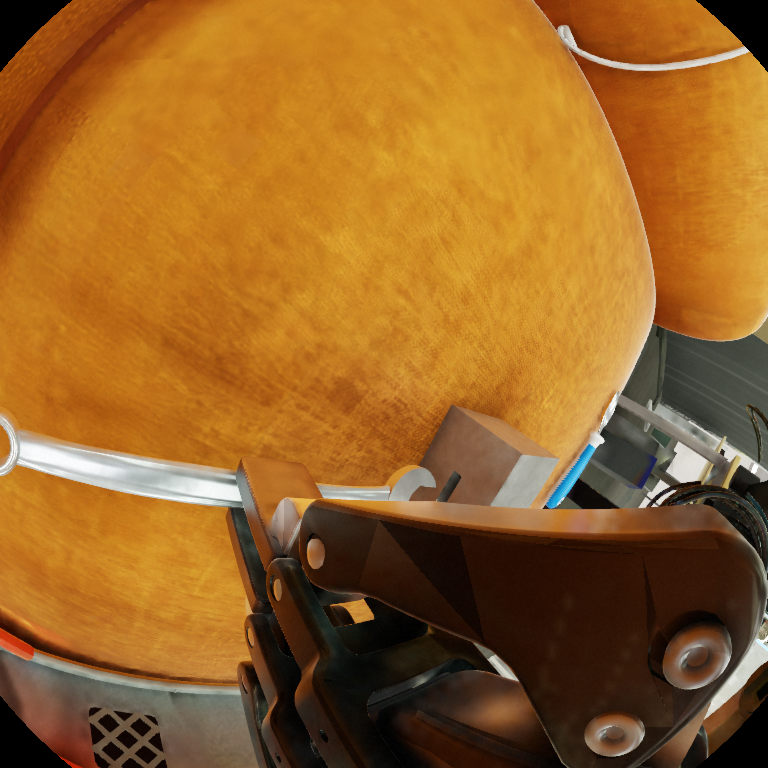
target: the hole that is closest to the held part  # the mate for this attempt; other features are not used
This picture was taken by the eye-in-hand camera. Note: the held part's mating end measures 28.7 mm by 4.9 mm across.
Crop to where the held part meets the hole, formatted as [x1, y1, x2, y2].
[320, 420, 510, 610]
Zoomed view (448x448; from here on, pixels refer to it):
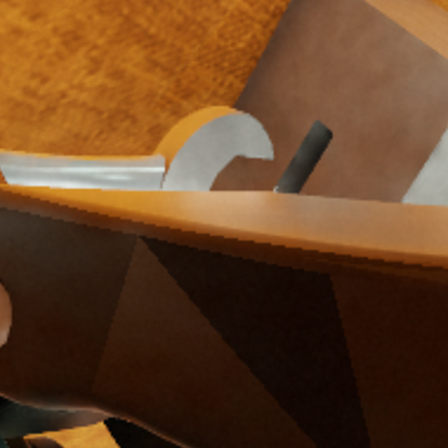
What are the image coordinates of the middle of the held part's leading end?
[260, 185]
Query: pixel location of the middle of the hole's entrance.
[290, 184]
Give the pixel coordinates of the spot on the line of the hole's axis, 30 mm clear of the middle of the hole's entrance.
[183, 187]
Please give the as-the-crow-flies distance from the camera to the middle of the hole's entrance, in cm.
16.7 cm
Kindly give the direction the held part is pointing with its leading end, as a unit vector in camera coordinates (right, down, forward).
[0.75, 0.23, 0.62]
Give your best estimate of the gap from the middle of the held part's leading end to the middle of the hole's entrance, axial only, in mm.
14 mm
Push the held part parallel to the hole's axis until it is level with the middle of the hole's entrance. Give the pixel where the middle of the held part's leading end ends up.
[305, 184]
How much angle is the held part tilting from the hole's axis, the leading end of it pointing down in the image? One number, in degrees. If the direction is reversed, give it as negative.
1
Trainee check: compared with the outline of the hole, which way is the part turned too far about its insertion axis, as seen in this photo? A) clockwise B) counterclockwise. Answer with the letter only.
B
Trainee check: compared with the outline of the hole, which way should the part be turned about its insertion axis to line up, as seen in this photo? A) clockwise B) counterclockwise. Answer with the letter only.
A
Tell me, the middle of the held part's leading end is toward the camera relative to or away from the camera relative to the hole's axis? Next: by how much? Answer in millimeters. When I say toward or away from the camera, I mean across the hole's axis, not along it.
toward, 4 mm
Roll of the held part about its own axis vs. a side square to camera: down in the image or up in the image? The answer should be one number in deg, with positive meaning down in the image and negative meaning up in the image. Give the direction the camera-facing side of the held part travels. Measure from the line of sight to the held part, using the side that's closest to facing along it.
18
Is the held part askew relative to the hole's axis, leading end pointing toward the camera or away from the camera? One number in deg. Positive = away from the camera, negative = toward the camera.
0
